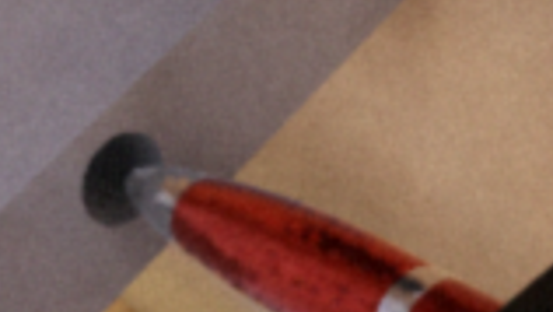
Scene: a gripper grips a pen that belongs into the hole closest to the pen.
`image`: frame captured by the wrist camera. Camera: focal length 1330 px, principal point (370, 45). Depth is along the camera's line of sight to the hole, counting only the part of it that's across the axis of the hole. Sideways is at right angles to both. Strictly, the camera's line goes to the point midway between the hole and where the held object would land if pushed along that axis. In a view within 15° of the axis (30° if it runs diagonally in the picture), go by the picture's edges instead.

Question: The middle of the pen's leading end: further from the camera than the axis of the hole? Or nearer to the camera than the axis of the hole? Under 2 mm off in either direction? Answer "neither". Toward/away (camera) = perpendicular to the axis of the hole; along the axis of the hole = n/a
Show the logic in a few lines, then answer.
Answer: Leading end at (136, 181), hole at (123, 179)
Gap along the axis ≈ 2.7 mm
Pushed straight in, it lands at (124, 175)
Its miss has a component of 1.3 px nearer to the camera
Scale that way ≈ 5.67 px/mm
Offset = 1.3 / 5.67 = 0.2 mm
So: neither
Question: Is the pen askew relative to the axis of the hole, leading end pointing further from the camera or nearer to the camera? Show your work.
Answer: If it were straight, the pen would be seen about 42° from end-on
It's seen about 37° from end-on
Its tail end leans 42 - 37 = 5° nearer to the camera, so its leading end points further from the camera
So: Further
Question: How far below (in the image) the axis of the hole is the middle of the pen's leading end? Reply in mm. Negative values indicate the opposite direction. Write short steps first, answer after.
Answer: Leading end at (136, 181), hole at (123, 179)
Gap along the axis ≈ 2.7 mm
Pushed straight in, it lands at (124, 175)
Its miss has a component of 3.7 px toward the top of the picture
Scale that way ≈ 7.6 px/mm
Offset = 3.7 / 7.6 = 0.5 mm
So: -0.5
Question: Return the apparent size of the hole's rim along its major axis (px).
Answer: 100
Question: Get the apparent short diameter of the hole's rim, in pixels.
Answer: 74
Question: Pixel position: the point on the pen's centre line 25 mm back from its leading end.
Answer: (251, 238)
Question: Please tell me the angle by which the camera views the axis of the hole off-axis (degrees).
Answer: 41
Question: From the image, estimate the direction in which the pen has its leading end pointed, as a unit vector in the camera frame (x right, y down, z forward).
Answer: [-0.67, -0.20, 0.71]
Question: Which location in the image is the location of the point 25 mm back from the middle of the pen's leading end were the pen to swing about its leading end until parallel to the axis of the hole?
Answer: (262, 242)
